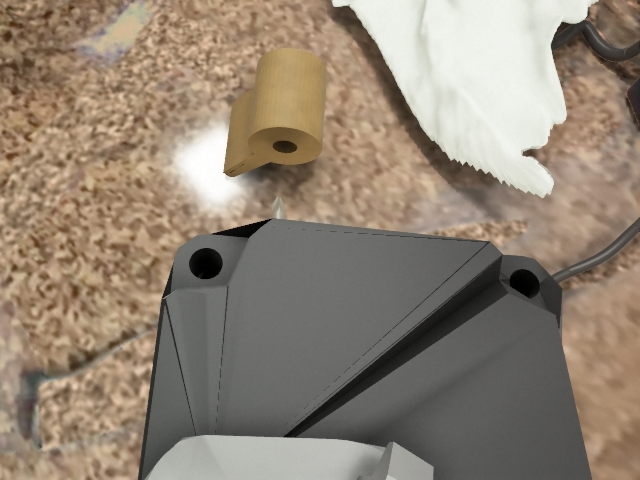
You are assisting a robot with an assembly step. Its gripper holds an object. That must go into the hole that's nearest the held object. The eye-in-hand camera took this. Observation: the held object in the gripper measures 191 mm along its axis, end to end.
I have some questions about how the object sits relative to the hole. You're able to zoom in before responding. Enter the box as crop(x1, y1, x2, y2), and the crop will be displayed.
crop(220, 110, 340, 230)
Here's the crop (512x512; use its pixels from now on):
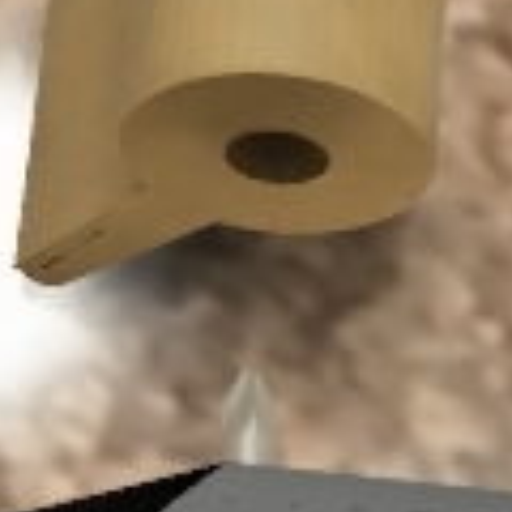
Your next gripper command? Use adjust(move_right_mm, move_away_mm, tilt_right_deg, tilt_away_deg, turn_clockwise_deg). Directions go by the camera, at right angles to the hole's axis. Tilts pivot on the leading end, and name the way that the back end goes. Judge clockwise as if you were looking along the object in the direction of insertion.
adjust(0.7, 4.4, -3, 17, 0)
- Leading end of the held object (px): (250, 370)
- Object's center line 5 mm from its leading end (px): (249, 411)
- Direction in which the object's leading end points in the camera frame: [-0.03, -0.79, 0.61]
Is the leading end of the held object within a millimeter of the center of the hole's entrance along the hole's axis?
No
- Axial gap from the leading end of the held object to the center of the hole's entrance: 25 mm
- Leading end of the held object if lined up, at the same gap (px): (256, 390)
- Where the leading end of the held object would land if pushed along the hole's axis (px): (272, 134)
